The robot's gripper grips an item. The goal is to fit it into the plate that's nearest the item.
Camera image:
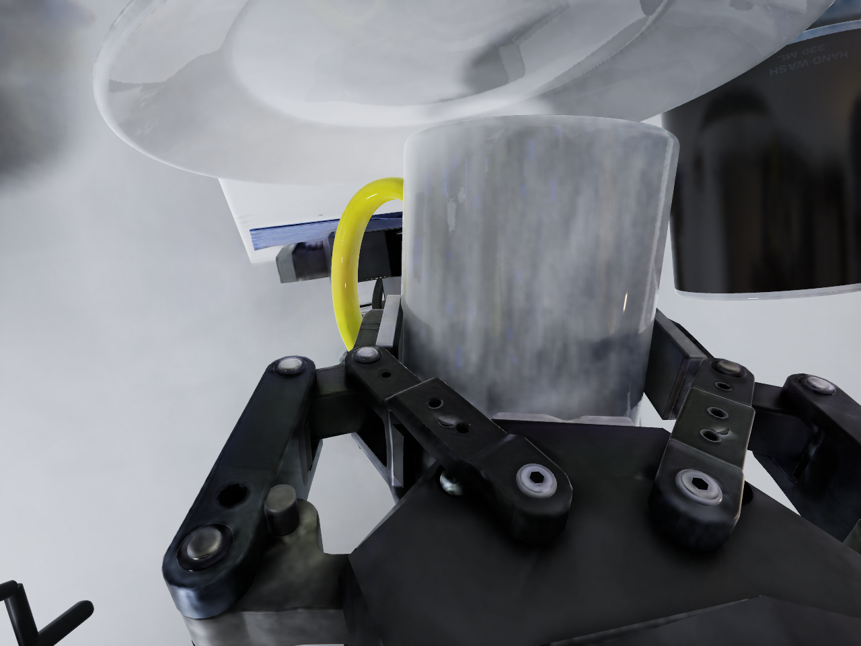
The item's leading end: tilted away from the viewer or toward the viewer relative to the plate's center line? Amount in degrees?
toward, 2.5°
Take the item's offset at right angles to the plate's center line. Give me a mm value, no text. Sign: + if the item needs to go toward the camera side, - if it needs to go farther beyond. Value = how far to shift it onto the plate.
-1.8
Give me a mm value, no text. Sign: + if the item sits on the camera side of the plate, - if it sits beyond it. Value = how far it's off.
1.8
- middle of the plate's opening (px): x=454, y=118
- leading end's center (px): x=533, y=144
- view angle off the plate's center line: 74.2°
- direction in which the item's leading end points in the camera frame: [0.03, -0.98, -0.22]
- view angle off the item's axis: 80.4°
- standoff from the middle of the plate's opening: 12.9 mm
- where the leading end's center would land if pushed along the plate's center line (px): x=528, y=100
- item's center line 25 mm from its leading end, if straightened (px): x=543, y=224
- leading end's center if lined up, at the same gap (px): x=460, y=160
